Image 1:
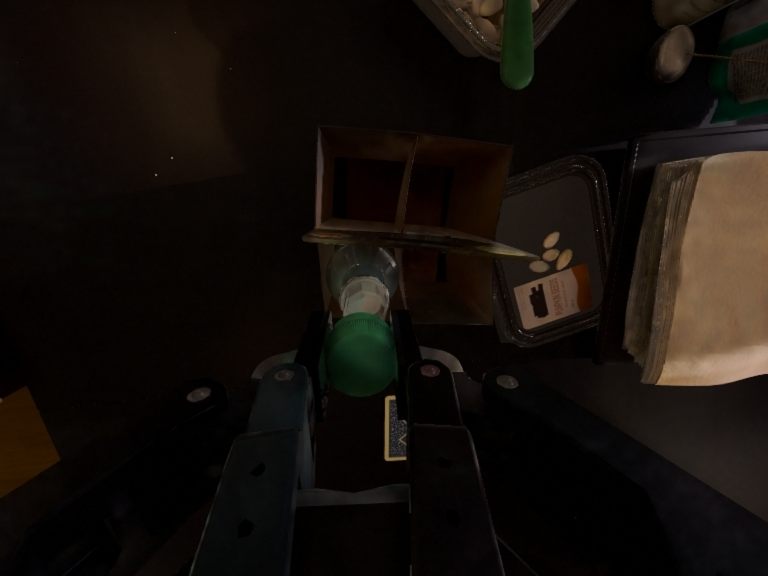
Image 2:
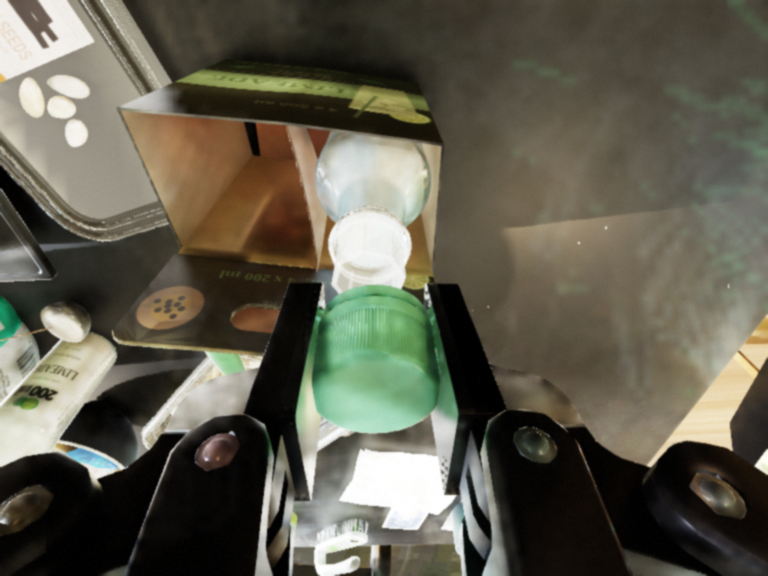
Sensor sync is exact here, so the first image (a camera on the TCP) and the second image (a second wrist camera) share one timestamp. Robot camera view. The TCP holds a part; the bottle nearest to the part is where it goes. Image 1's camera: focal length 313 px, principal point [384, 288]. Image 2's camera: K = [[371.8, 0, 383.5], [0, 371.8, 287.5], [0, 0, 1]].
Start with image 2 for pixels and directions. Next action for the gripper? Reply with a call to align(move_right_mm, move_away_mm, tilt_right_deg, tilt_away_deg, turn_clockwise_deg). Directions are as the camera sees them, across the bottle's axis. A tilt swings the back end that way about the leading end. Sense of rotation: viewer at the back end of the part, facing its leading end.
align(-2.1, 4.0, -1, 0, 0)
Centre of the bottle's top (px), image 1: [365, 311]
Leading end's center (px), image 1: [361, 341]
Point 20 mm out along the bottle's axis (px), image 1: [366, 329]
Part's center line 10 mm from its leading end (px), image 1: [361, 353]
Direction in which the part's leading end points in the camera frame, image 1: [-0.06, -0.28, 0.96]
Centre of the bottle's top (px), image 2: [368, 280]
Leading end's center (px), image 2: [374, 327]
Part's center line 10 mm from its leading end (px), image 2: [375, 361]
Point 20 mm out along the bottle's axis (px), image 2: [365, 331]
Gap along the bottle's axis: 22.5 mm
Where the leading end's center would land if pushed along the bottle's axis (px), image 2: [376, 269]
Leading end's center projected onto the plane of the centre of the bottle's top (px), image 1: [360, 320]
